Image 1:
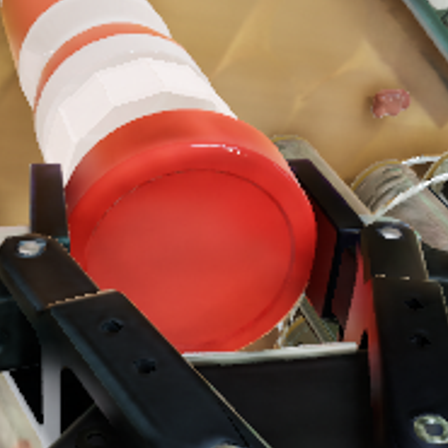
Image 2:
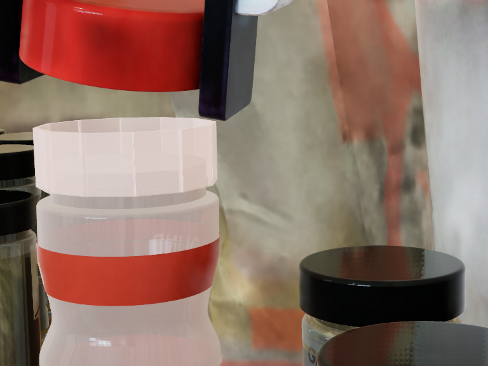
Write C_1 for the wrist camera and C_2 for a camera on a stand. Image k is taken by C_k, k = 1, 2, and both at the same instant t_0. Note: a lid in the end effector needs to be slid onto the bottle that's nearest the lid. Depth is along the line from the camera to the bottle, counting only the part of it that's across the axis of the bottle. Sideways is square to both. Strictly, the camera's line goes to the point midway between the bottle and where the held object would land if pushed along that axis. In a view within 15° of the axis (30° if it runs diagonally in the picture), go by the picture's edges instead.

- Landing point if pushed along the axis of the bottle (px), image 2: (126, 123)
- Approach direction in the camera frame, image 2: [0.02, 0.99, 0.15]
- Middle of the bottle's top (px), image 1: (155, 175)
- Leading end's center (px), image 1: (179, 220)
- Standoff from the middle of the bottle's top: 16 mm

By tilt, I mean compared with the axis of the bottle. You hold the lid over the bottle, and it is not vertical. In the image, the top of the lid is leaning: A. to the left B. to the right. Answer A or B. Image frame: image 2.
B

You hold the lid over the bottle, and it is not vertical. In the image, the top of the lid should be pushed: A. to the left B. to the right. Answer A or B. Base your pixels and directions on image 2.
A

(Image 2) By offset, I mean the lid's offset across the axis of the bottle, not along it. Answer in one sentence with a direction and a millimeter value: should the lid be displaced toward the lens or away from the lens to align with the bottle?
It should be displaced 2 mm toward the lens.

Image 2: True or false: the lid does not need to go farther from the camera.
True
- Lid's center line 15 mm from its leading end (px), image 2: (129, 7)

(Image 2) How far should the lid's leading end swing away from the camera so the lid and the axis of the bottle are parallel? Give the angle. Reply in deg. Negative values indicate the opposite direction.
-13

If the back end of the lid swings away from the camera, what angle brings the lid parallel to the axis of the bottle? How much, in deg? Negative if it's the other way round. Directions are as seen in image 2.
13
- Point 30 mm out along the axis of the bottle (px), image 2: (121, 10)
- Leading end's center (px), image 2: (124, 63)
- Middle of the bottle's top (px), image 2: (126, 124)
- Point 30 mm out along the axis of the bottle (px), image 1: (198, 253)
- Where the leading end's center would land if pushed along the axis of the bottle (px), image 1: (157, 181)
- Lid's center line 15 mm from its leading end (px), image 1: (188, 255)
